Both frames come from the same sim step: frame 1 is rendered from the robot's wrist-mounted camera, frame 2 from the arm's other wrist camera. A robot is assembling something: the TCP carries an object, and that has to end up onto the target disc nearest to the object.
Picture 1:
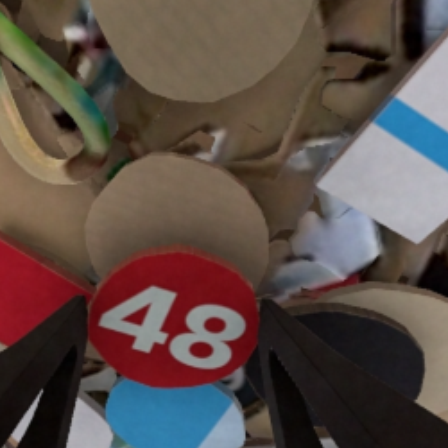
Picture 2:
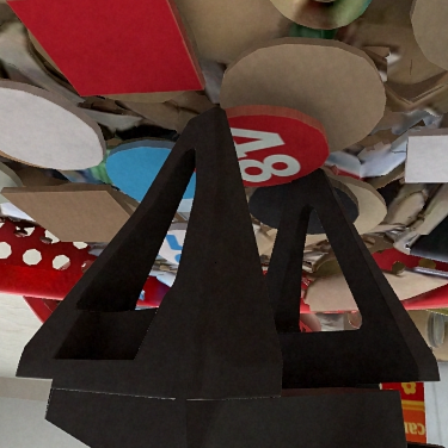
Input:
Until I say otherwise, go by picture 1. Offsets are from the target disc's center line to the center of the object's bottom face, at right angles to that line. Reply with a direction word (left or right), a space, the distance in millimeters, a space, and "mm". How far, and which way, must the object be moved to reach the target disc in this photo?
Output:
left 5 mm
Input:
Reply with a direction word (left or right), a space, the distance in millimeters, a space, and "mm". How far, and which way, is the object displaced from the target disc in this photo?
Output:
right 5 mm
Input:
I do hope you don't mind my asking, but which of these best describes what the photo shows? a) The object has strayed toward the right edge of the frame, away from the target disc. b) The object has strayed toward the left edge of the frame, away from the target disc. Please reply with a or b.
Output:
a
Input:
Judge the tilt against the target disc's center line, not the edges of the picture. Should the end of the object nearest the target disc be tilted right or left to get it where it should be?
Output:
right
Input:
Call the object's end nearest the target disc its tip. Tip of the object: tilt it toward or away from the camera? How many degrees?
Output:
Toward, 2°
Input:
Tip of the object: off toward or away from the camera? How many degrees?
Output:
Away, 2°
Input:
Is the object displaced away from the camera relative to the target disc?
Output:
Yes
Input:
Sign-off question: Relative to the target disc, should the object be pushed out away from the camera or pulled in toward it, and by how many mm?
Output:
In toward the camera, 22 mm
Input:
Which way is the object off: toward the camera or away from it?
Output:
Away from the camera, 22 mm.
